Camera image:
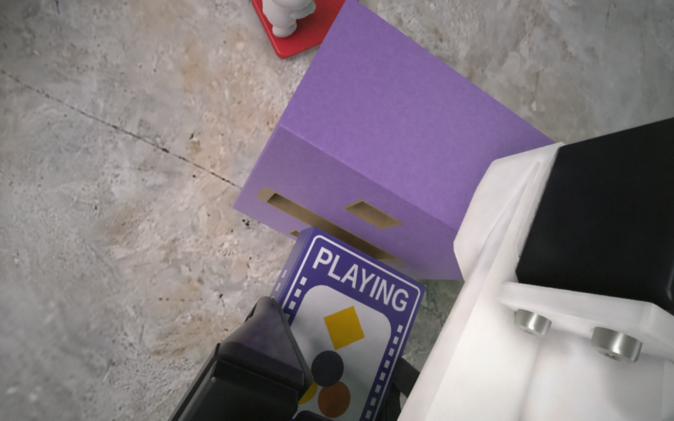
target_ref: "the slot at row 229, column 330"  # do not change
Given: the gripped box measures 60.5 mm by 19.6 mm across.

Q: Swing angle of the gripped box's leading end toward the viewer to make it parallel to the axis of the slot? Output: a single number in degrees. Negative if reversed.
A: 0
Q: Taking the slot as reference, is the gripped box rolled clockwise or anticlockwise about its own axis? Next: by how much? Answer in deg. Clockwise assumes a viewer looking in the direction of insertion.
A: Clockwise, 1°
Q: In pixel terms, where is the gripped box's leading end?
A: [363, 257]
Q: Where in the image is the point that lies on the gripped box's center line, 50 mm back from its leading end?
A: [318, 365]
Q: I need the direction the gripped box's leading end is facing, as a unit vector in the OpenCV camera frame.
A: [0.40, -0.87, 0.30]
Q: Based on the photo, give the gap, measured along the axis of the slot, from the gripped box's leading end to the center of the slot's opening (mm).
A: 6.1 mm
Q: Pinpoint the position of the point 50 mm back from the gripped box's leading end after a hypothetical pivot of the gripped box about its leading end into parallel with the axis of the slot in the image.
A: [318, 365]
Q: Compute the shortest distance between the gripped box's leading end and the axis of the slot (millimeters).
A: 19.6 mm
